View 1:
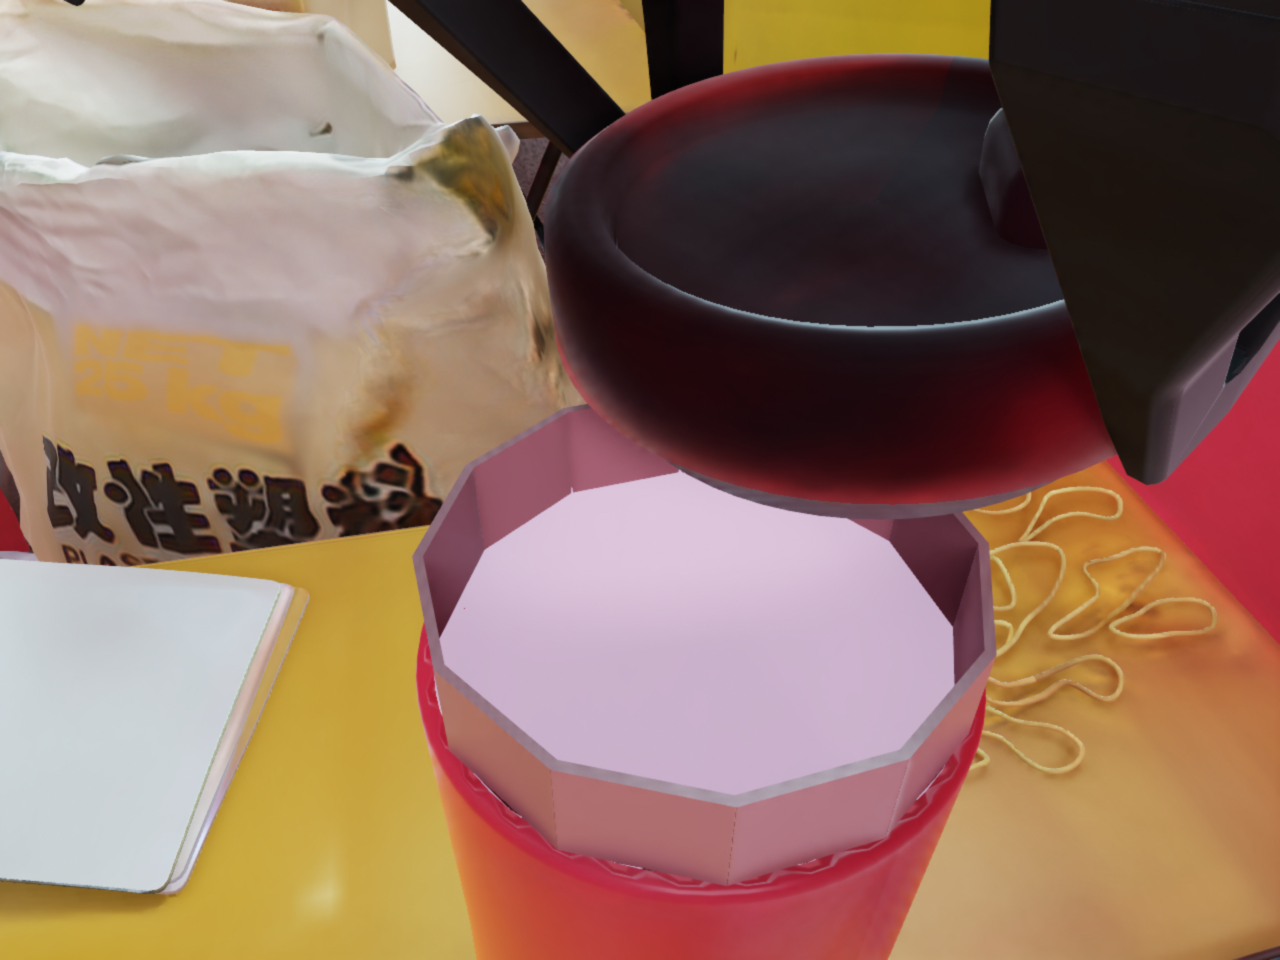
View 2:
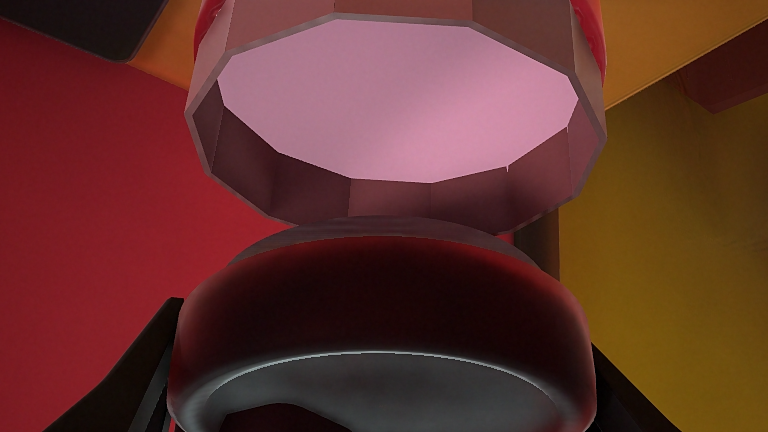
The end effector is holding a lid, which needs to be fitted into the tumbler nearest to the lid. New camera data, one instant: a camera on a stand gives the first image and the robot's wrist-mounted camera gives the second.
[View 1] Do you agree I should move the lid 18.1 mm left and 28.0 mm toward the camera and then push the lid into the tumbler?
Not yet. Swing the lid's back end 4 degrees right and 4 degrees away from the camera, pivoting on its leading end. Then make that move, and slide it straight in.
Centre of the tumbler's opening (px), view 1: (703, 550)
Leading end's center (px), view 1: (859, 345)
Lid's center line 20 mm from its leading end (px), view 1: (870, 217)
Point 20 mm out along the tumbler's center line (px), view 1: (710, 431)
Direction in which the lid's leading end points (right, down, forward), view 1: [0.08, 0.74, 0.67]
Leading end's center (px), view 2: (383, 307)
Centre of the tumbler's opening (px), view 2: (393, 156)
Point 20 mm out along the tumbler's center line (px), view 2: (388, 251)
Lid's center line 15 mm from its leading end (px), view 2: (381, 372)
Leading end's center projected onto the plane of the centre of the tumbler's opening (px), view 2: (386, 235)
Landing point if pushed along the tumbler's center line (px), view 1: (843, 443)
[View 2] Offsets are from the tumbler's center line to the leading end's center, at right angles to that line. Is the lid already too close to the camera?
No
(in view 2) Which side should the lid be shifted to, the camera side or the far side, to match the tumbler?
The camera side, 33.3 mm.
